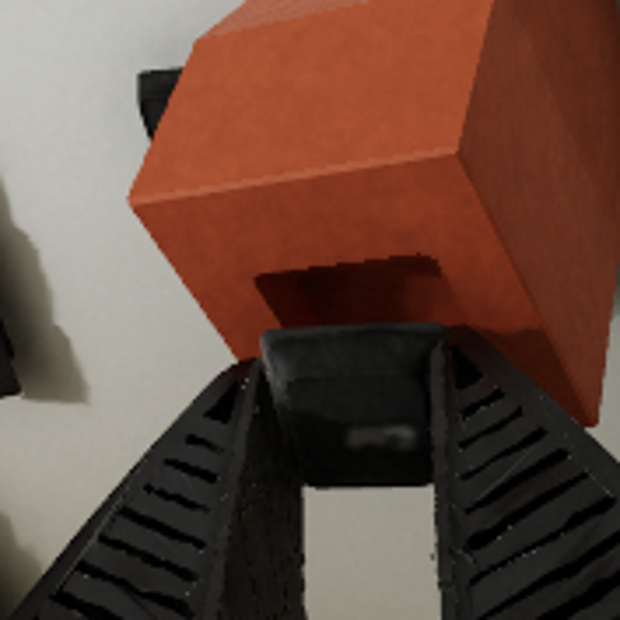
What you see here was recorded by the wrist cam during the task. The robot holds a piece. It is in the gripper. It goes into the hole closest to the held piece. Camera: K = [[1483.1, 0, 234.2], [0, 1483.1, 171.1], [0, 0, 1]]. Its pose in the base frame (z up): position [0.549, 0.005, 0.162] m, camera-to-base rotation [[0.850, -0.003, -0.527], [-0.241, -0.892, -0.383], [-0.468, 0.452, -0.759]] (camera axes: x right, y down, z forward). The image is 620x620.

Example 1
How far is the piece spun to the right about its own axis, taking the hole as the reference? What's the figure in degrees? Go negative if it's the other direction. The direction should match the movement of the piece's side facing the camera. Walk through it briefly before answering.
Across its leading end, its midline runs from (318, 365) to (418, 362)
Matched to the hole, that would run from (321, 374) to (415, 352)
So it's rolled about 14° to the right
Final answer: 14

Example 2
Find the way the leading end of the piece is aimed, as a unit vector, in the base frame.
[-0.30, 0.12, -0.94]

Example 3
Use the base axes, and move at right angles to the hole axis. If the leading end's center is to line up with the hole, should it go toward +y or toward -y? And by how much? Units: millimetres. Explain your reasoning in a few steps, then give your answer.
Move to the right ≈ 0.0 mm, along [0.88, -0.41, -0.25]
Move further from the camera ≈ -0.5 mm, along [-0.46, -0.86, -0.22]
y: 0.0 × -0.41 + -0.5 × -0.86 = 0.4 mm
Final answer: 0.4 mm +y

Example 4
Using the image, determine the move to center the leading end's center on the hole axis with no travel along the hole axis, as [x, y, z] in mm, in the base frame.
[0.2, 0.4, 0.1]

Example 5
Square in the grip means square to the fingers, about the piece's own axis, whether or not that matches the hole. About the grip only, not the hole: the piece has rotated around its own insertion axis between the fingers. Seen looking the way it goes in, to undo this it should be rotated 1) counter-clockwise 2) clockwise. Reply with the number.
1

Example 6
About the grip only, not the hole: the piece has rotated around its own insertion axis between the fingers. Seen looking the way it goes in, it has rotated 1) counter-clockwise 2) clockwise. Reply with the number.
2

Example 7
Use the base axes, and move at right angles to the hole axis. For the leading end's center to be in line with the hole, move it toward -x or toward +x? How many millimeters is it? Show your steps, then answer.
Move to the right ≈ 0.0 mm, along [0.88, -0.41, -0.25]
Move further from the camera ≈ -0.5 mm, along [-0.46, -0.86, -0.22]
x: 0.0 × 0.88 + -0.5 × -0.46 = 0.2 mm
Final answer: 0.2 mm +x

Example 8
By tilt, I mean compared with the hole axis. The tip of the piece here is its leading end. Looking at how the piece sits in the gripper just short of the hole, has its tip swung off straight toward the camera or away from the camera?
Its tip has swung 14° away from the camera.

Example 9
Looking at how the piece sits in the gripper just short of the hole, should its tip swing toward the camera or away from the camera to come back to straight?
Its tip should swing 14° toward the camera.

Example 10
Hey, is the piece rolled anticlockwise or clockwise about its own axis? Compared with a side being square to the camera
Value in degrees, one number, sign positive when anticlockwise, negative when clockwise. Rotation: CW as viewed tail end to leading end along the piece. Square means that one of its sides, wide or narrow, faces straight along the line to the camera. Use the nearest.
13

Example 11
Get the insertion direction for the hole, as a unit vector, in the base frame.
[-0.12, 0.31, -0.94]
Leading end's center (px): (368, 363)
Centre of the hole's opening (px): (376, 329)
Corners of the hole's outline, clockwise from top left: (248, 275), (432, 252), (504, 384), (328, 397)
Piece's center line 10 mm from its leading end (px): (359, 431)
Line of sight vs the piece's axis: 40°
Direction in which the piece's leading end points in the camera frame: [0.16, -0.53, 0.83]
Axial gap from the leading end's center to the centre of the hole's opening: 4.0 mm
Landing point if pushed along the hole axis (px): (376, 332)
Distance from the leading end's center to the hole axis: 0.5 mm
